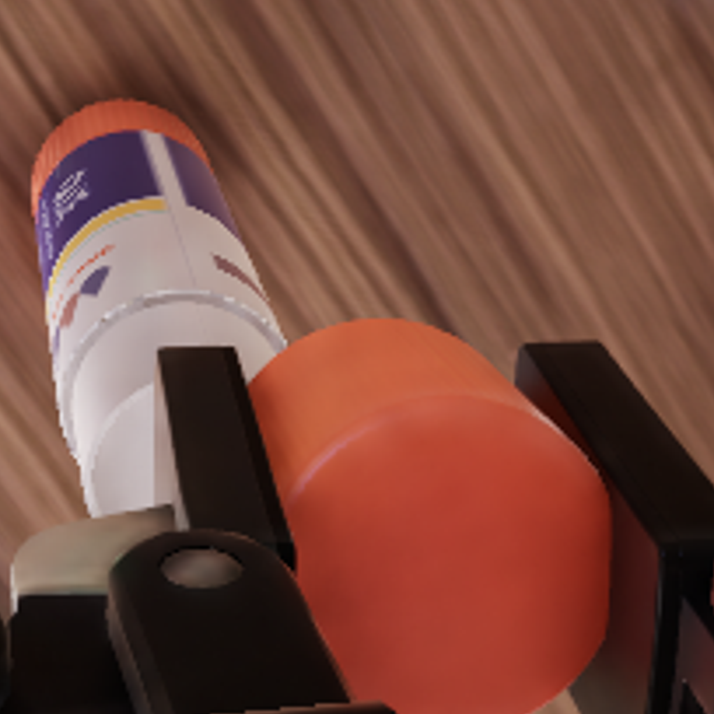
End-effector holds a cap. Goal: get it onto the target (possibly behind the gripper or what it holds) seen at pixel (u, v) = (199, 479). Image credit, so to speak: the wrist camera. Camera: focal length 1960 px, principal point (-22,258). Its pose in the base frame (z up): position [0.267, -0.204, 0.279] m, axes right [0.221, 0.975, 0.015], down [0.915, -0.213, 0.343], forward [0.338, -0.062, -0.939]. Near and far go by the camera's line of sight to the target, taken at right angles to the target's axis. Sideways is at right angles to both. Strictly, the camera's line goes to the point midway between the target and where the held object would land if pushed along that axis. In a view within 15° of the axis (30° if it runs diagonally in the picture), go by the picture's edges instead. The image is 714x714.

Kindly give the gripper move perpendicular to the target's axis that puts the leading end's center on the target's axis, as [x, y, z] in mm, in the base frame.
[12.8, -13.8, 0.0]
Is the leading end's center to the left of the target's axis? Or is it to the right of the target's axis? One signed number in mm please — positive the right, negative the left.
+15.4
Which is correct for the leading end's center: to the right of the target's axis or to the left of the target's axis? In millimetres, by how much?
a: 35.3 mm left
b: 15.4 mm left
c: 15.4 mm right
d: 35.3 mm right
c
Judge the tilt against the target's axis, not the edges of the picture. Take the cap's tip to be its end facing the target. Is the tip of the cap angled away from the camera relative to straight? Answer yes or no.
yes
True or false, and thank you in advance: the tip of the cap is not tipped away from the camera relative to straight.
False
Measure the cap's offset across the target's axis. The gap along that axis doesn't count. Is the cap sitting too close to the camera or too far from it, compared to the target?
Too close
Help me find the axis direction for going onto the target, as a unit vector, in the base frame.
[0.00, 0.00, -1.00]
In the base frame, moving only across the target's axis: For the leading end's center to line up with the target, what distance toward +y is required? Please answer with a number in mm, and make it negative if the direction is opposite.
-13.8
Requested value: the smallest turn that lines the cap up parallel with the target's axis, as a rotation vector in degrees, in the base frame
[2, 9, 0]
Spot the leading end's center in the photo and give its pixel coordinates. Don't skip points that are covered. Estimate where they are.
(373,471)
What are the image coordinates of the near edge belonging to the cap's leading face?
(322,327)
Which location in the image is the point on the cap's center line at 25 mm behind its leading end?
(444,573)
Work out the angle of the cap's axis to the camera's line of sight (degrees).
21°
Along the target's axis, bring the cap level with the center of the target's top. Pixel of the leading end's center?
(312,337)
